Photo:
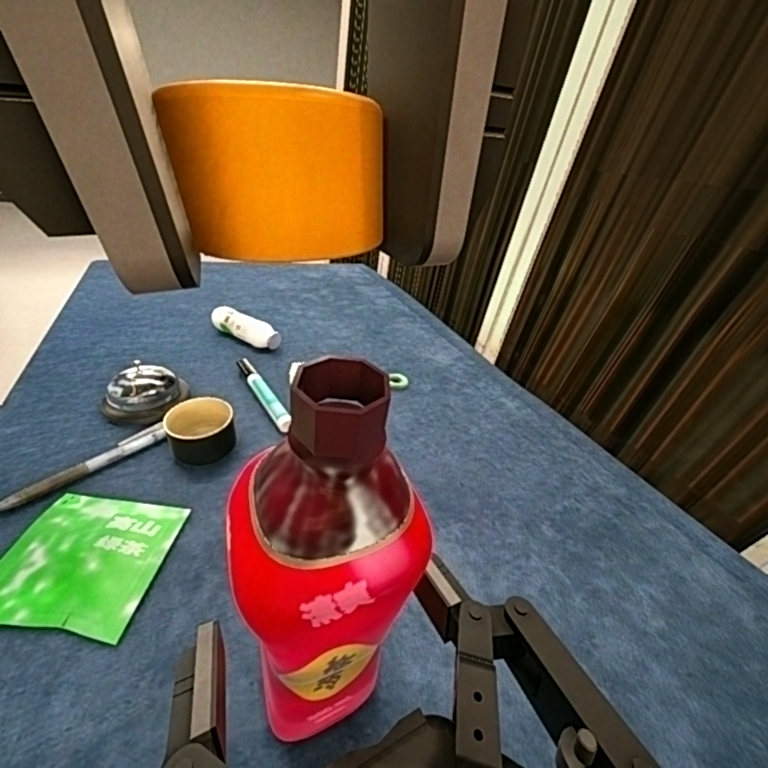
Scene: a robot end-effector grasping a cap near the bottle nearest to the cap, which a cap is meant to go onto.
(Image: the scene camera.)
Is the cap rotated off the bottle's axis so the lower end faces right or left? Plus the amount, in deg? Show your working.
Lower end at [293, 240]
10 mm back along its center line: [283, 169]
If it were straight, that would be at [292, 170]
The difference has a component of 8.9 px left
At about 6.94 px/mm, that's 8.9 / 6.94 = 1.3 mm
Its tail end leans asin(1.3 / 10) = 7° that way, so its lower end points right
Final answer: 7° right

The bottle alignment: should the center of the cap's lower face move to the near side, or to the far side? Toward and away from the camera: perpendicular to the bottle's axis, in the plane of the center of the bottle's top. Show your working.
Lower end at [293, 240], bottle at [342, 381]
Gap along the axis ≈ 31.6 mm
Pushed straight on, it lands at [295, 389]
Its miss has a component of 10.4 px to the near side
Scale that way ≈ 2.51 px/mm
Offset = 10.4 / 2.51 = 4.1 mm
Final answer: Far side

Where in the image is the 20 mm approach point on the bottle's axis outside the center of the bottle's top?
[349, 302]

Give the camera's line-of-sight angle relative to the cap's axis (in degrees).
79

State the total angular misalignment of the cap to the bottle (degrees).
7
